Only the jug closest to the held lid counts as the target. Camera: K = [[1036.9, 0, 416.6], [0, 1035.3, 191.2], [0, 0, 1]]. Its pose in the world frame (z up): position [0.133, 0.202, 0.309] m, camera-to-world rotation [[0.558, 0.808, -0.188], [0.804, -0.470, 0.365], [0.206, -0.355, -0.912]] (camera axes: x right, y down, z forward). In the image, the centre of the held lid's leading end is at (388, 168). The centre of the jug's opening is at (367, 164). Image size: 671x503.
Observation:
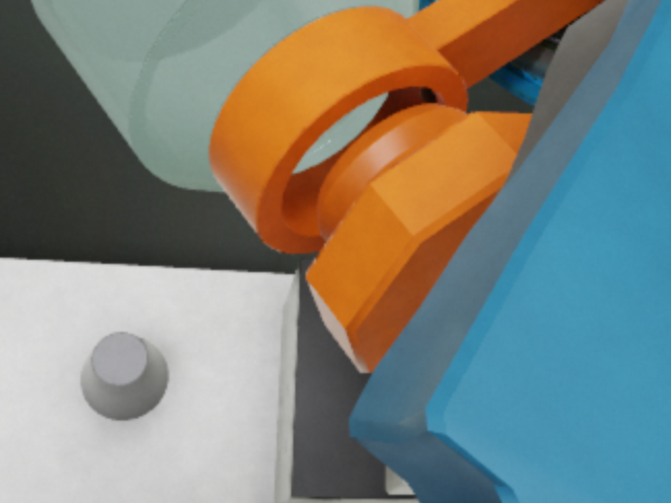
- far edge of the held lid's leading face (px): (413, 197)
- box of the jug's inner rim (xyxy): [281, 86, 447, 236]
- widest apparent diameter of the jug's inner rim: 202 px
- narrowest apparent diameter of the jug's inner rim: 96 px
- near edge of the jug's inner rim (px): (332, 124)
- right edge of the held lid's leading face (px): (457, 110)
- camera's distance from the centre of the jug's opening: 16.2 cm
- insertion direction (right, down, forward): [-0.59, -0.68, 0.43]
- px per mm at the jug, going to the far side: 3.0
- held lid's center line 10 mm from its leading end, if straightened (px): (425, 211)
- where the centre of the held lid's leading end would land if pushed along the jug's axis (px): (386, 166)
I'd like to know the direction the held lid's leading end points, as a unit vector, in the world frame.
[-0.96, 0.00, -0.27]
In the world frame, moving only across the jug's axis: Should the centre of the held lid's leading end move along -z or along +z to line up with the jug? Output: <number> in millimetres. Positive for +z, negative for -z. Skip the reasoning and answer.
3.3
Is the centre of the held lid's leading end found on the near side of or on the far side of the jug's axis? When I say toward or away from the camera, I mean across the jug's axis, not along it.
far side
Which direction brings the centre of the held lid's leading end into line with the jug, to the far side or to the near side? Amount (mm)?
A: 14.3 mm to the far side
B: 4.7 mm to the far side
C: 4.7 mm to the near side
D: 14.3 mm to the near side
C
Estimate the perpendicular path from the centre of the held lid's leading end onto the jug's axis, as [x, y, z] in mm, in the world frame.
[-0.9, -3.8, 3.3]
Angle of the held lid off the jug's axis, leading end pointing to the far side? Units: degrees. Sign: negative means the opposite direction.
0
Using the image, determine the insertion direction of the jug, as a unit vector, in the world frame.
[-0.96, 0.00, -0.27]
